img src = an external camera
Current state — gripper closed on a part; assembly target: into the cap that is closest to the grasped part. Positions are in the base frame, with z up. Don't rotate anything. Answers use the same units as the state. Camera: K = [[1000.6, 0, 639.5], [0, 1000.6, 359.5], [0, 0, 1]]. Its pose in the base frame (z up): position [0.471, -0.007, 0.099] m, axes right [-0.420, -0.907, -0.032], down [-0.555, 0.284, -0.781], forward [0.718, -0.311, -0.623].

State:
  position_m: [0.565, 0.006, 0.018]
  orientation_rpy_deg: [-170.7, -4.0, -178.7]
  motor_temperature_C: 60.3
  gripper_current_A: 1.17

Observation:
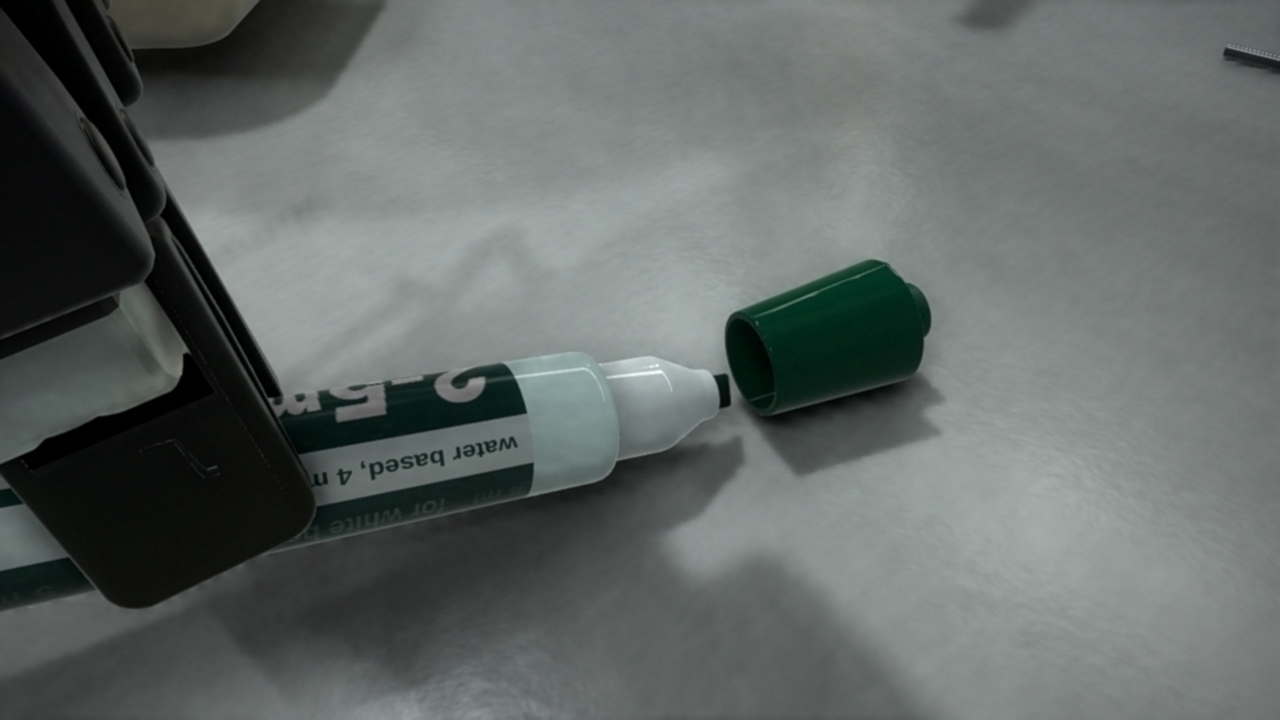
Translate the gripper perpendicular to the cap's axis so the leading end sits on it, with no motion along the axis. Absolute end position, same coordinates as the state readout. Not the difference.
[0.566, 0.006, 0.020]
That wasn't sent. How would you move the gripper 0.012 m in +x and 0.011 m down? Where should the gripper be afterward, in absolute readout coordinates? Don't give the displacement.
[0.577, 0.006, 0.007]
